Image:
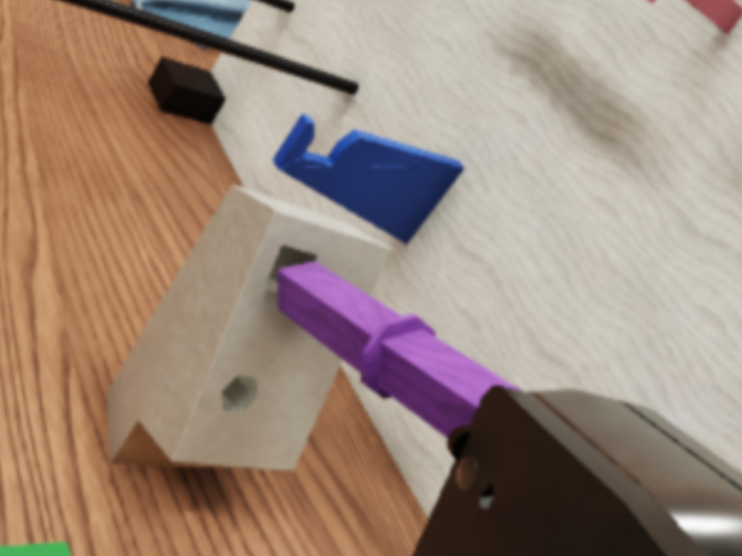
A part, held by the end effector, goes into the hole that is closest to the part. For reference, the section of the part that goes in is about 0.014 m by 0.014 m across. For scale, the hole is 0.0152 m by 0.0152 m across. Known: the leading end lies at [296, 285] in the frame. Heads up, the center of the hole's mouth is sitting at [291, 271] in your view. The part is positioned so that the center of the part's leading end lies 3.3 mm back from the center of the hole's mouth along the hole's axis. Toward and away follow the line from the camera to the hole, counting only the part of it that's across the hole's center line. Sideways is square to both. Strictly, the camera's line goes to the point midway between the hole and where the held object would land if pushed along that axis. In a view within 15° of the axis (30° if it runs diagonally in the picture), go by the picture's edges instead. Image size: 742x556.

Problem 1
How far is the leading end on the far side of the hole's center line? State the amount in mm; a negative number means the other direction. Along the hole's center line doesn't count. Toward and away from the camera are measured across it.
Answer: 2
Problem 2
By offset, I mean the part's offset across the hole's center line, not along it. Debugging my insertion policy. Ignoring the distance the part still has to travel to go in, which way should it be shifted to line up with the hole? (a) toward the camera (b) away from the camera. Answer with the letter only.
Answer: a
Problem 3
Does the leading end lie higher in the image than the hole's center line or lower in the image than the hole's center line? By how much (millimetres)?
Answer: 3 mm lower
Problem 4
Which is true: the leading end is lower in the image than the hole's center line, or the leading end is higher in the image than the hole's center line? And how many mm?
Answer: 3 mm lower
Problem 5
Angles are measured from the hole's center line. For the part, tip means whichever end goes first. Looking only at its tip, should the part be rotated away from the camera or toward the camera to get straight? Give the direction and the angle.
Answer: Toward the camera, 4°
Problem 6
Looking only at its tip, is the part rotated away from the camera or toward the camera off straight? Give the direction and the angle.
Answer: Away from the camera, 4°
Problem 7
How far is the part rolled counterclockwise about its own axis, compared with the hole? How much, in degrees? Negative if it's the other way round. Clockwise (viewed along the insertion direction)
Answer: 26
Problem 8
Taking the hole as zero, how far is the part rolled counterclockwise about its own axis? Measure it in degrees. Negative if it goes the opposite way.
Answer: 26
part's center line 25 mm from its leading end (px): [338, 315]
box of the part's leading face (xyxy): [277, 260, 316, 309]
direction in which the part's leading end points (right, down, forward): [-0.55, -0.24, 0.80]
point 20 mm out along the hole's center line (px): [326, 296]
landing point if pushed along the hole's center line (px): [291, 281]
